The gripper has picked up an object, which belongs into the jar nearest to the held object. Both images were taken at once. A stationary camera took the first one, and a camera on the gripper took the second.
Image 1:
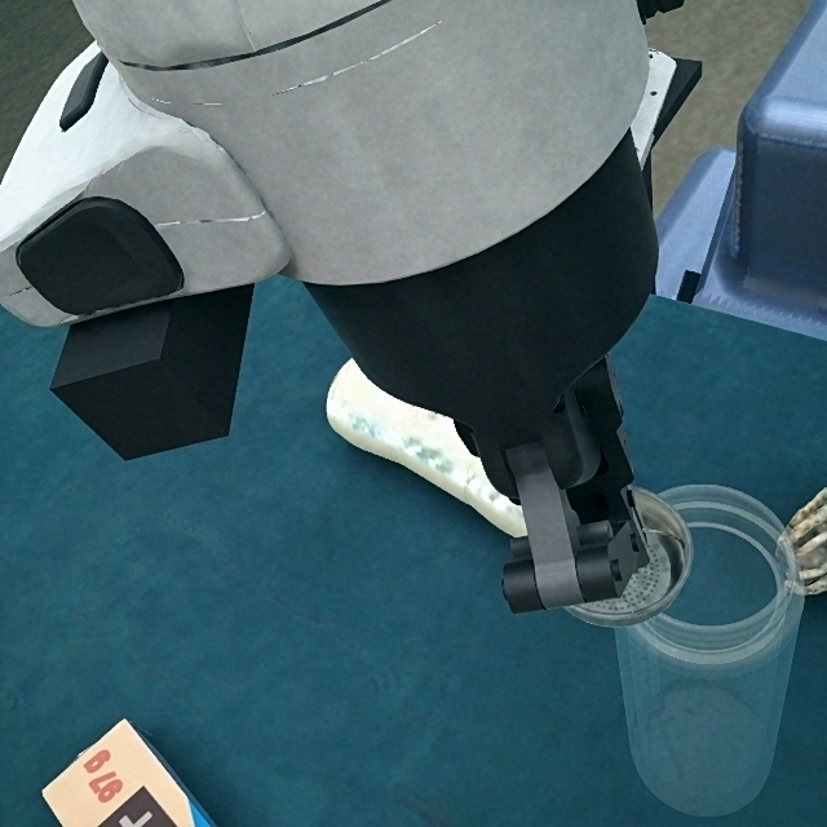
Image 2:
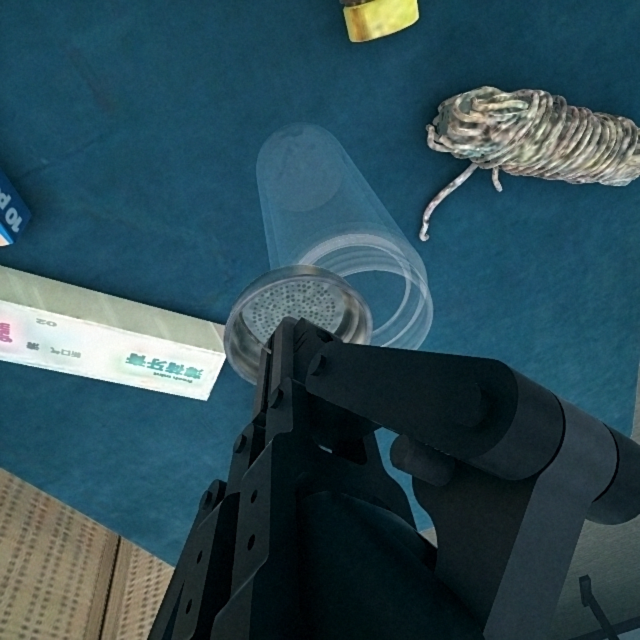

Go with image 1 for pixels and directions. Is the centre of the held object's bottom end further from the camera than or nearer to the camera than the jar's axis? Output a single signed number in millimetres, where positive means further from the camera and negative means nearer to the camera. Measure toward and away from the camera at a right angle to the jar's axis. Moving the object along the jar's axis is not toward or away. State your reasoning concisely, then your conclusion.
Image 1: leading end at [614, 570], jar at [704, 553]
Image 2: leading end at [294, 313], jar at [364, 328]
Let g be the gap along the axis, d the offset away from image 1's camera, and s the offset to the right in image 1
s ≈ -30.1 mm
In image 1 it looks -7.5 mm out along the axis: 0.5 g + 0.86 d + 0.08 s = -7.5
In image 2 it looks -14.4 mm out along the axis: 0.66 g - 0.37 d + 0.65 s = -14.4
Solving: g = 3.4 mm, d = -7.9 mm
Answer: -7.9
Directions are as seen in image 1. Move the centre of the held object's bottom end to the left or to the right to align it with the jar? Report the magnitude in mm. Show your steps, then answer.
Leading end at [614, 570], jar at [704, 553]
Gap along the axis ≈ 3.2 mm
Pushed straight in, it lands at [614, 574]
Its miss has a component of 90.4 px to the left
Scale that way ≈ 3.0 px/mm
Offset = 90.4 / 3.0 = 30.1 mm
Answer: right, 30.1 mm
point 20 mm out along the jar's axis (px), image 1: [704, 522]
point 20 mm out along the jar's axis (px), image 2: [377, 362]
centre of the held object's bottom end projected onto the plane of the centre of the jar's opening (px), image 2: [293, 308]
